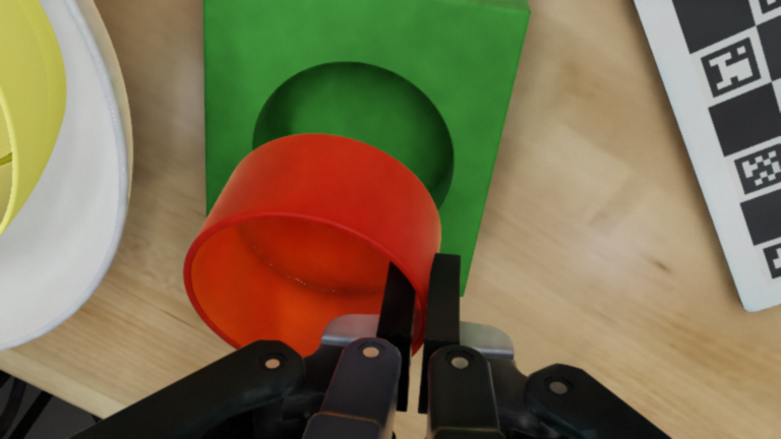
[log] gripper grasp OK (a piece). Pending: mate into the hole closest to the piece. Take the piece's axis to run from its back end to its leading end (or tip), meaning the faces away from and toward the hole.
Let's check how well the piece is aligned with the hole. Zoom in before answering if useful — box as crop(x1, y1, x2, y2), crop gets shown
crop(90, 0, 470, 380)
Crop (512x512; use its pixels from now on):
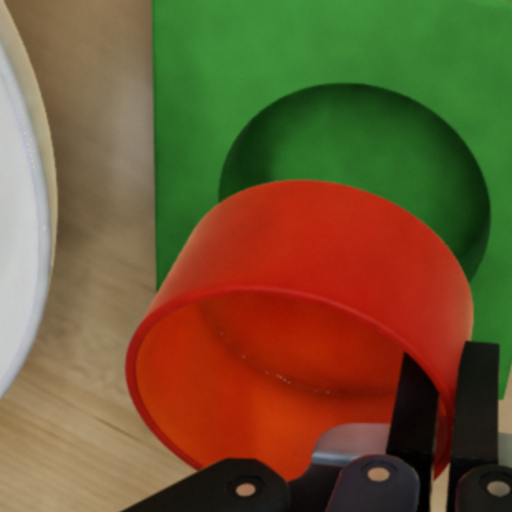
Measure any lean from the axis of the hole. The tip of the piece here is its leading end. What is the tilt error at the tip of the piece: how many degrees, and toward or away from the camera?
13° toward the camera
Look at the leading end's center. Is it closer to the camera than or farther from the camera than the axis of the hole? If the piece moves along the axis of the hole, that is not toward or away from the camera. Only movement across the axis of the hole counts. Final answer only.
Farther
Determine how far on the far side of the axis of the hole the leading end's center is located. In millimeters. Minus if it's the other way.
+2.8
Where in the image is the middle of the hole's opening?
(353, 217)
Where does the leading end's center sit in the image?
(329, 293)
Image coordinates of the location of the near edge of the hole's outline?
(398, 92)
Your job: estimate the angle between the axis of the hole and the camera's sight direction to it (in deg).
27°
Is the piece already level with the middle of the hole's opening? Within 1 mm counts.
No
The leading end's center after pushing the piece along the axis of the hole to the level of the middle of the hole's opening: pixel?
(352, 228)
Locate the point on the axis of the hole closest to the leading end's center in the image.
(329, 281)
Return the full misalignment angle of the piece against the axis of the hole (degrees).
13°
